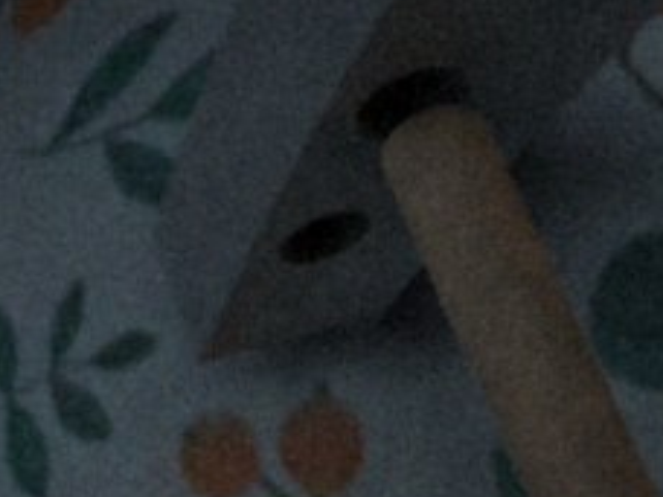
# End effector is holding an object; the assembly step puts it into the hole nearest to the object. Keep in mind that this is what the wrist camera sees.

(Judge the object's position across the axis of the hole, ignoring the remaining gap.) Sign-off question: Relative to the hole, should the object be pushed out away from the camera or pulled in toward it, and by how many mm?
In toward the camera, 4.9 mm
